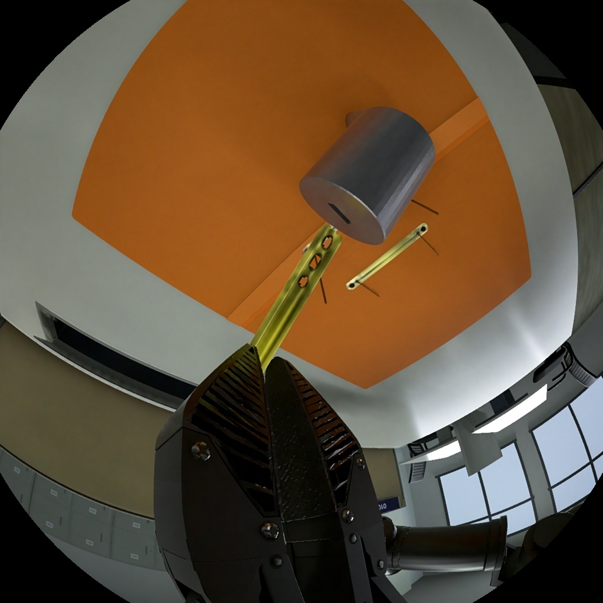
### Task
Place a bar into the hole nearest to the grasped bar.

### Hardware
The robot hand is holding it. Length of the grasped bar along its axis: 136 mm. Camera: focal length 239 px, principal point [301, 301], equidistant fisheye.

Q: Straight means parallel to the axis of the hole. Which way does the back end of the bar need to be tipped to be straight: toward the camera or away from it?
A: The back end needs to be tipped away from the camera.
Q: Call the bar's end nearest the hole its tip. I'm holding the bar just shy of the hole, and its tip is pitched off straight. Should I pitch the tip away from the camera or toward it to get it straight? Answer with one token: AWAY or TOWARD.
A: TOWARD
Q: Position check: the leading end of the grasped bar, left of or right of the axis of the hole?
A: right
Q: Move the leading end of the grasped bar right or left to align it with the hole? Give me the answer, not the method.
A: left
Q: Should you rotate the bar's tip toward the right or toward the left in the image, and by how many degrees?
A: Toward the right, 4.2°
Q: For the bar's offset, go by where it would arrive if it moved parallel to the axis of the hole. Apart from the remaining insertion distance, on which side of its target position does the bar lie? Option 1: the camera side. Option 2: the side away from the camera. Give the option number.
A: 1
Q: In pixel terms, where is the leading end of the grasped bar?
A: [335, 231]
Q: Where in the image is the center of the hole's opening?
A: [340, 213]
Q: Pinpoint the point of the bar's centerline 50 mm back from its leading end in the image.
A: [279, 323]
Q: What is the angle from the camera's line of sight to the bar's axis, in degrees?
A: 67.4°
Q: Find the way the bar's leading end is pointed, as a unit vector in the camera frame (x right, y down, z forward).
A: [0.51, -0.85, 0.07]
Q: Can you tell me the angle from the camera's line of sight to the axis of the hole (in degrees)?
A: 69.4°
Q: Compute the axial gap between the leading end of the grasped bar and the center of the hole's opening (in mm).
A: 10.5 mm
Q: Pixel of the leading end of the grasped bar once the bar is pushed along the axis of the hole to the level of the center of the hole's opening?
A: [347, 214]
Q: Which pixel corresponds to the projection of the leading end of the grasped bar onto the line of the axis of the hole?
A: [328, 229]
